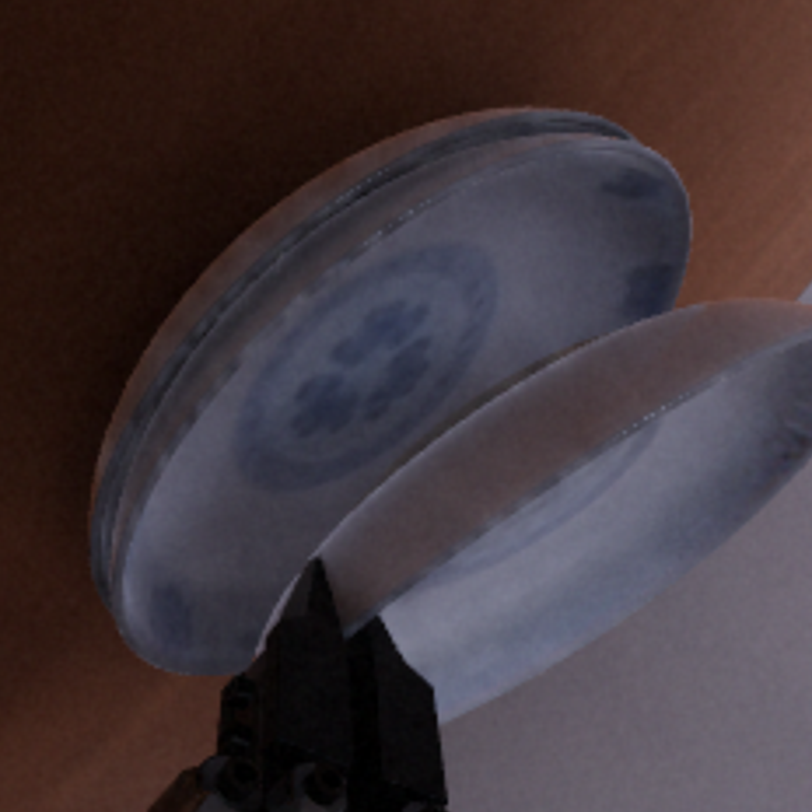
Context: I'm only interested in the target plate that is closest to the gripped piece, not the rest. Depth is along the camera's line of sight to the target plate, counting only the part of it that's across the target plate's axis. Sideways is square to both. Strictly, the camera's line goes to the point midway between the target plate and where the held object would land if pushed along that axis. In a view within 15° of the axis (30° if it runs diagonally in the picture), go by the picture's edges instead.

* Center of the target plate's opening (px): (444, 456)
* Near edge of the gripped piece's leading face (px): (457, 407)
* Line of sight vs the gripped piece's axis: 71 deg
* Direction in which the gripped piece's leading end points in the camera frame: [-0.43, -0.75, 0.51]
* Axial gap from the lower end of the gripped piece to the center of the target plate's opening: 14.7 mm
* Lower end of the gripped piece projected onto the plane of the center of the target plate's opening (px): (481, 442)
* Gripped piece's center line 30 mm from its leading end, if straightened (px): (581, 553)
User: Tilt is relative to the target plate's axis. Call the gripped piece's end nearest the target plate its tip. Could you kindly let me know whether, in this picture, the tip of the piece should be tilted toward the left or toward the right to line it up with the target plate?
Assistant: The tip should be tilted toward the left.
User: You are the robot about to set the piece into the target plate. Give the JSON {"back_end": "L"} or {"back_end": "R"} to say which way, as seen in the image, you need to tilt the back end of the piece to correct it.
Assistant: {"back_end": "R"}
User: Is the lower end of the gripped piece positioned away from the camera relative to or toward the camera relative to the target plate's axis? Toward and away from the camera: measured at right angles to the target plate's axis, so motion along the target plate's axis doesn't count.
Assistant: Away
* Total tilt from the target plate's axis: 8 deg
